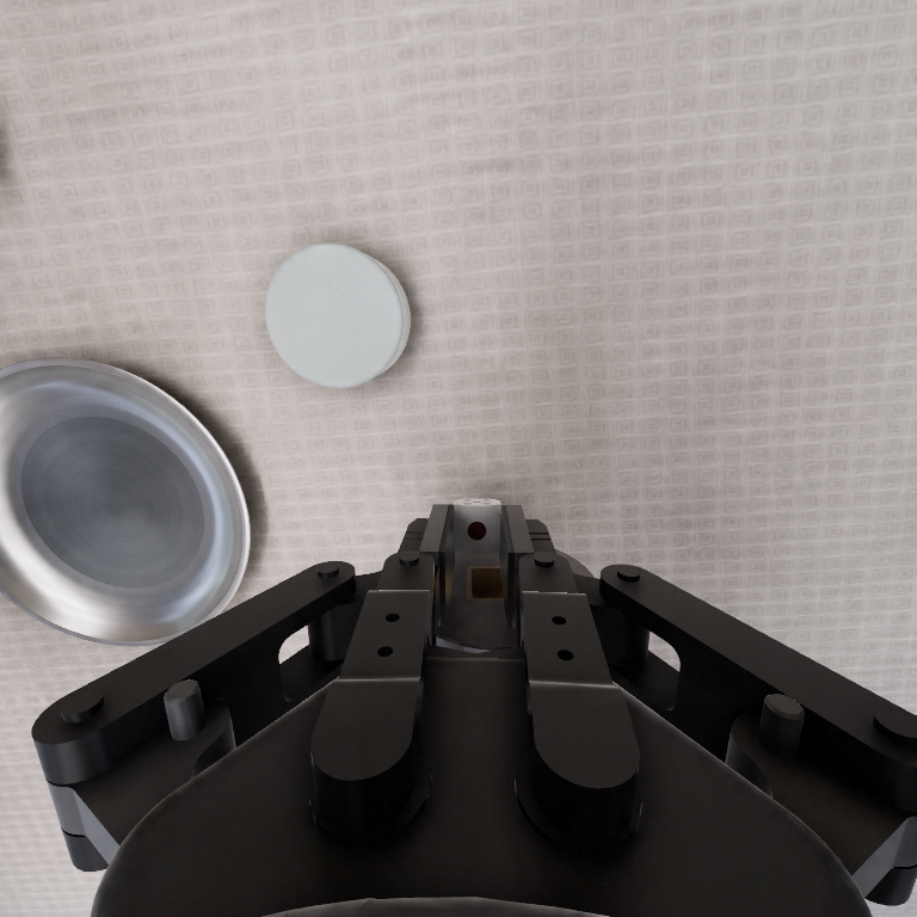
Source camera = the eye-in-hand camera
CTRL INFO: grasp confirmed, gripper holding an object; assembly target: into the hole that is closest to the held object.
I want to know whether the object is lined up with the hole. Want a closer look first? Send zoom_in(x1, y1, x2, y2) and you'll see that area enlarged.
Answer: zoom_in(390, 480, 560, 650)
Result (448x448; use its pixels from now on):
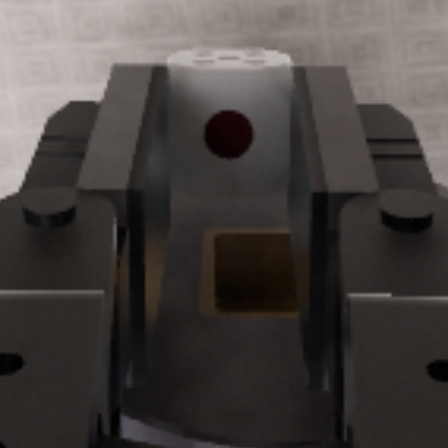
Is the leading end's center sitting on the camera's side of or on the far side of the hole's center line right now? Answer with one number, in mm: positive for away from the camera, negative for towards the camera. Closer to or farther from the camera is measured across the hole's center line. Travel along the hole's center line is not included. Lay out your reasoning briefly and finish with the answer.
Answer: Leading end at [229, 181], hole at [286, 270]
Gap along the axis ≈ 8.1 mm
Pushed straight in, it lands at [230, 237]
Its miss has a component of 32.8 px away from the camera
Scale that way ≈ 4.06 px/mm
Offset = 32.8 / 4.06 = 8.1 mm
Answer: 8.1
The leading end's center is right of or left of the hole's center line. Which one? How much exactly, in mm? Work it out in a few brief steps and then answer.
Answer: Leading end at [229, 181], hole at [286, 270]
Gap along the axis ≈ 8.1 mm
Pushed straight in, it lands at [230, 237]
Its miss has a component of 55.6 px left
Scale that way ≈ 7.73 px/mm
Offset = 55.6 / 7.73 = 7.2 mm
Answer: Left, 7.2 mm
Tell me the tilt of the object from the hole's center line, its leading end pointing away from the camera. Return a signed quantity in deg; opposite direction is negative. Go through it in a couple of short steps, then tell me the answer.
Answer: Leading end at [229, 181]
10 mm back along its center line: [229, 106]
If it were straight, that would be at [228, 111]
The difference has a component of 6.7 px away from the camera
At about 3.22 px/mm, that's 6.7 / 3.22 = 2.1 mm
Its back end leans asin(2.1 / 10) = 12° that way, so its leading end points towards the camera
Answer: -12
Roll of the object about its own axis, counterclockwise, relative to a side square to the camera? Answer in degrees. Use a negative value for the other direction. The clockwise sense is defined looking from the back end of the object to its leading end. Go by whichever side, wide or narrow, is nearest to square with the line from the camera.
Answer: -1
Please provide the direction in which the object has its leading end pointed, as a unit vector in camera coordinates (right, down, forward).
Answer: [0.01, 1.00, 0.08]
